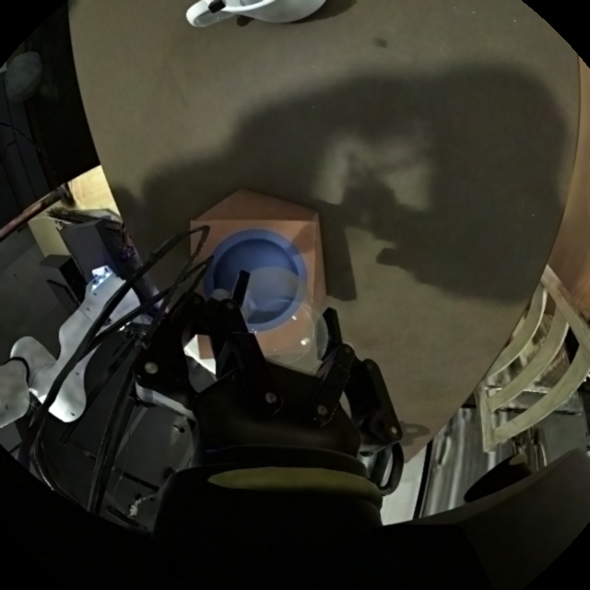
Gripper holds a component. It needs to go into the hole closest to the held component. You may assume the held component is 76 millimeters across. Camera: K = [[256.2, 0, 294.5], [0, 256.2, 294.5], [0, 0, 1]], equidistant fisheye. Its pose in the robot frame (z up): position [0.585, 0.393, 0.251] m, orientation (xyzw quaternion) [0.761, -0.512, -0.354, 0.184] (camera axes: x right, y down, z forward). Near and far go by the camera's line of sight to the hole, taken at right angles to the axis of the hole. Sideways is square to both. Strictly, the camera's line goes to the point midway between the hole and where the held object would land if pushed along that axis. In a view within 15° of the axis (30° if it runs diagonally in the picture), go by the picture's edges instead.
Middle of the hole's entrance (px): (256, 282)
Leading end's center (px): (270, 310)
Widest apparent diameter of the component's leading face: 86 px
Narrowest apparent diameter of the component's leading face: 83 px
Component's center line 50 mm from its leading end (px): (278, 325)
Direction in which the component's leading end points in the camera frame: [-0.20, -0.16, 0.97]
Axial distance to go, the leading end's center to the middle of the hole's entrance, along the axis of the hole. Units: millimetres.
Unclear when looking along the axis: roughly 0 to 14 mm. A side view would settle it.
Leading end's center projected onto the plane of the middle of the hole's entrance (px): (269, 307)
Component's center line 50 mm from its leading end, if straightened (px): (282, 332)
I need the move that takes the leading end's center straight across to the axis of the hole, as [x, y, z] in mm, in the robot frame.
[18.1, 18.0, -4.3]
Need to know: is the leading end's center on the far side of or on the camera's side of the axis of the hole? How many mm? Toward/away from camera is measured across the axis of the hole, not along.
Far side, 25.8 mm
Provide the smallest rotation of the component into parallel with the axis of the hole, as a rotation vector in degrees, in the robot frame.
[3, -4, -4]
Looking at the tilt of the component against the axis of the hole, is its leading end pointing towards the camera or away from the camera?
Away
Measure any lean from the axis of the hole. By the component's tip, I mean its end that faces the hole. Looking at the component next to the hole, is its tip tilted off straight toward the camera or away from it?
Its tip is tilted off away from the camera.
